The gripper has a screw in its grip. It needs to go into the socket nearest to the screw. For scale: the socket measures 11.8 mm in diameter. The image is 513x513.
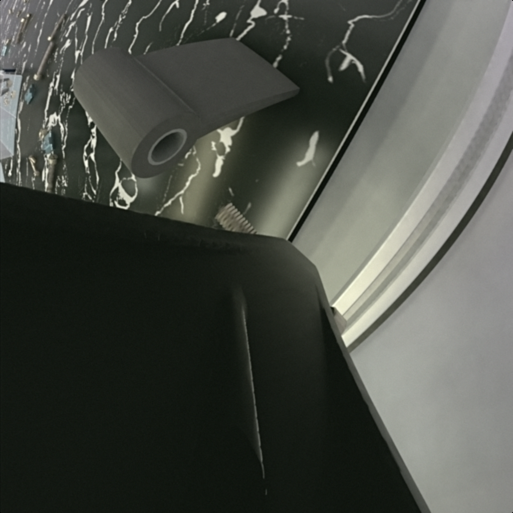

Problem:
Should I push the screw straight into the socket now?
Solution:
Yes. It's lined up and straight, so push it straight in.
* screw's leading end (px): (221, 209)
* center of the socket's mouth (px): (167, 147)
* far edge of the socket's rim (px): (173, 154)
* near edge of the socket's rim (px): (160, 139)
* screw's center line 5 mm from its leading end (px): (234, 223)
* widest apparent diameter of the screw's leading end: 23 px
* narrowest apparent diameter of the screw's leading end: 4 px
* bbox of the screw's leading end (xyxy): [213, 201, 230, 217]
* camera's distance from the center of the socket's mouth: 7.7 cm
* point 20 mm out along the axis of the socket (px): (210, 194)
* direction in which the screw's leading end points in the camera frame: [-0.67, -0.74, -0.05]
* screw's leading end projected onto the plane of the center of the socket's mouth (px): (165, 145)
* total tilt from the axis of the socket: 1°
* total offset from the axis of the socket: 1.5 mm
